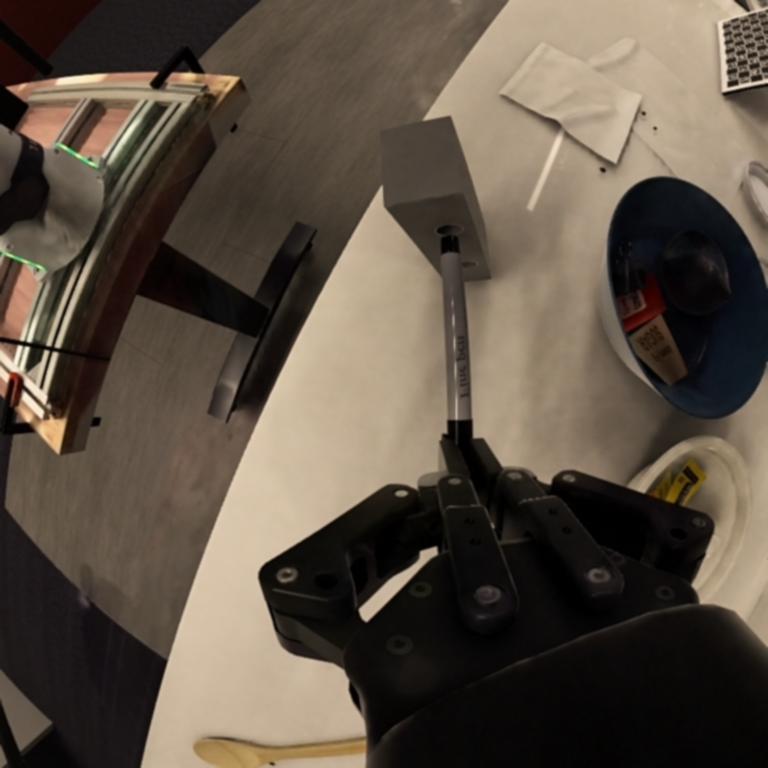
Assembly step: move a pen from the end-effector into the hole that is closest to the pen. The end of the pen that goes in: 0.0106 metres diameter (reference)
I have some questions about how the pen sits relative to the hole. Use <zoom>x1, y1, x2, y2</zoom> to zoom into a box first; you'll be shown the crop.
<zoom>420, 200, 540, 320</zoom>
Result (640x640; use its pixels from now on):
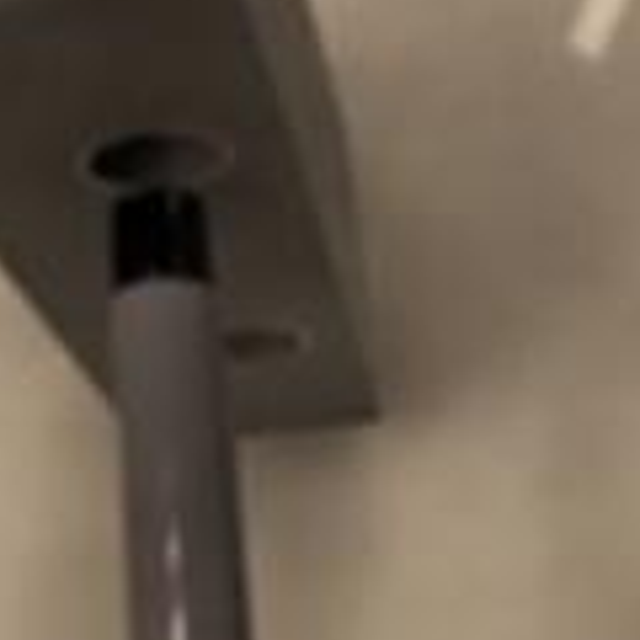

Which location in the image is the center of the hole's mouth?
[156, 160]

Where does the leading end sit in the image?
[157, 202]

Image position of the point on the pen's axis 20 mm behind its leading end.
[174, 409]

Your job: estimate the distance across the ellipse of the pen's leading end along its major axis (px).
98 px

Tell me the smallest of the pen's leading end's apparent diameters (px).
38 px

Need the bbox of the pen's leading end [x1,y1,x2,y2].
[108, 183, 206, 221]

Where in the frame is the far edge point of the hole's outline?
[159, 188]

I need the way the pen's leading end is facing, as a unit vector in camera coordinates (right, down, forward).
[-0.03, -1.00, 0.03]

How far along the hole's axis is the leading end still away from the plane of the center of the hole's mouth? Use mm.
3.2 mm

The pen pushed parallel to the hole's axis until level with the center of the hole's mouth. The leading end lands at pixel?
[154, 171]

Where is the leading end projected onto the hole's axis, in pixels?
[160, 192]

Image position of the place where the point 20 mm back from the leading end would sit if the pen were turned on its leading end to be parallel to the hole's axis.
[177, 409]

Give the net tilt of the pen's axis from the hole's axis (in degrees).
1°
